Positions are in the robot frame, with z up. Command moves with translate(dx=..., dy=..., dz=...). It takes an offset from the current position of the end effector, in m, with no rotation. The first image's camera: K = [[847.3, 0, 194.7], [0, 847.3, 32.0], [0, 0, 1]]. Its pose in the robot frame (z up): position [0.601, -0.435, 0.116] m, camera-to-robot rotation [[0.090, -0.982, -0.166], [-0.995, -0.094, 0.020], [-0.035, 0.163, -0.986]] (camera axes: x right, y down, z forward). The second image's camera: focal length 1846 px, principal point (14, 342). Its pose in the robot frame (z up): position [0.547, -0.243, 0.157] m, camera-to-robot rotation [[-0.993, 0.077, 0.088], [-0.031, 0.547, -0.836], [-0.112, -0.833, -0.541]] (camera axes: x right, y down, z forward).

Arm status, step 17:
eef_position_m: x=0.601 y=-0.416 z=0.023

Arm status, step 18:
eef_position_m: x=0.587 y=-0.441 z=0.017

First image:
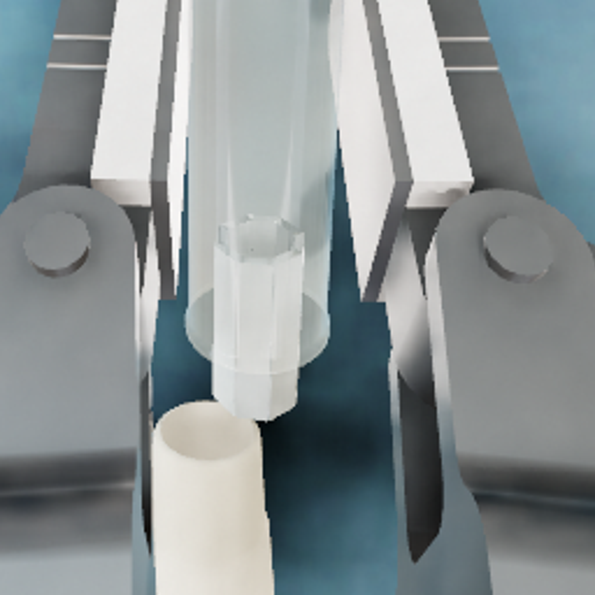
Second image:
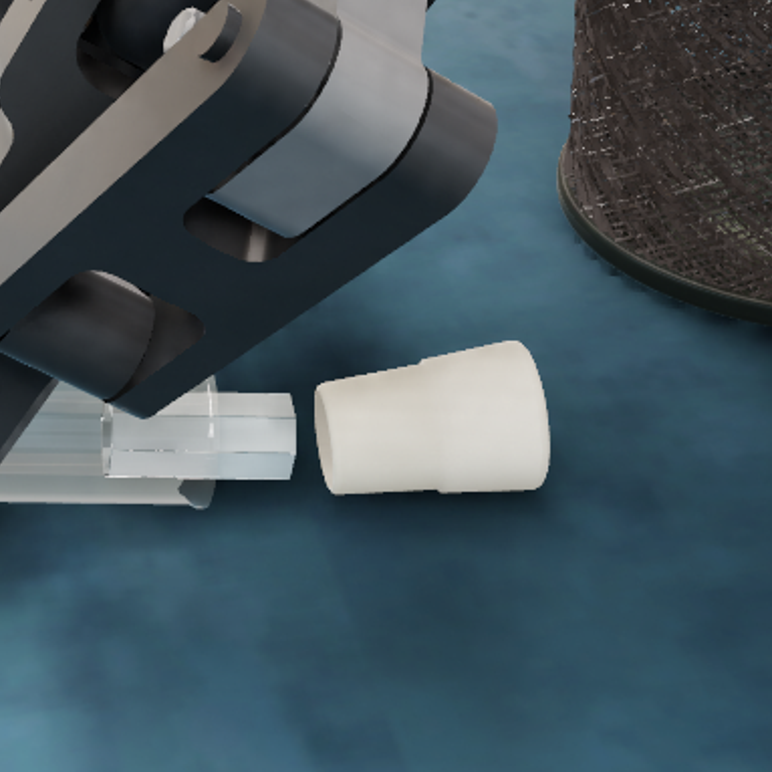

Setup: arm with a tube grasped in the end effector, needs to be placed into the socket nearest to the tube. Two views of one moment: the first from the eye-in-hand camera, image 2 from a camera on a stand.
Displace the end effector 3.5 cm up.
translate(dx=0.000, dy=0.000, dz=0.035)
